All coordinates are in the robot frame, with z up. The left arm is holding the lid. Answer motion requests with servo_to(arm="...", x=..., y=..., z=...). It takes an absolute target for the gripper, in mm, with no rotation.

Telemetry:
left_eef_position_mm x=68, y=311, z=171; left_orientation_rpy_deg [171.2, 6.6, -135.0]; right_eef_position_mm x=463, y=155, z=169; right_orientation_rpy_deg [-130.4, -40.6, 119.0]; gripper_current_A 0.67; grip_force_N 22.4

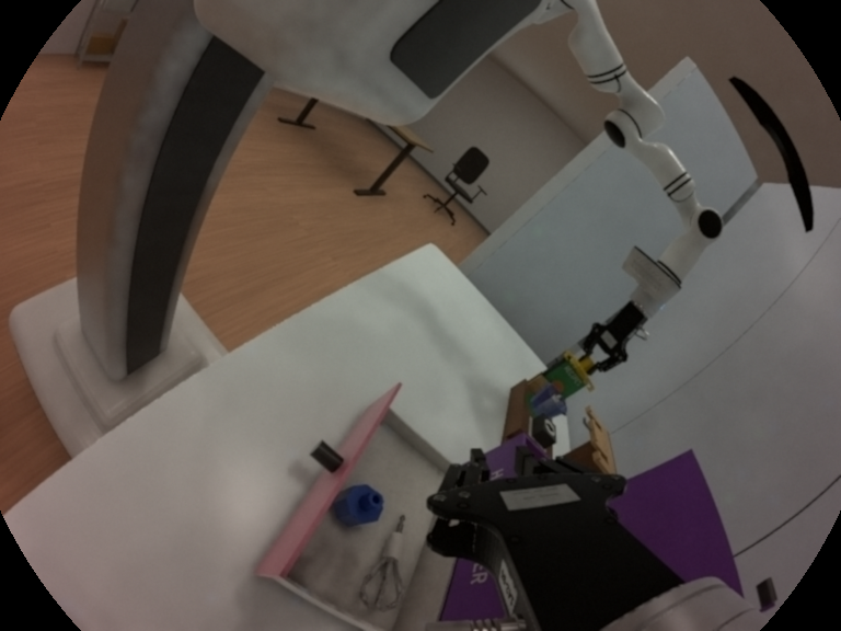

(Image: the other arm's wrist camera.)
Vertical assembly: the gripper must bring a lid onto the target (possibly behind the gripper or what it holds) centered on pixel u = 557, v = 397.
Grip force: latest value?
22.4 N
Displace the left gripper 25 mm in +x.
servo_to(arm="left", x=93, y=311, z=171)
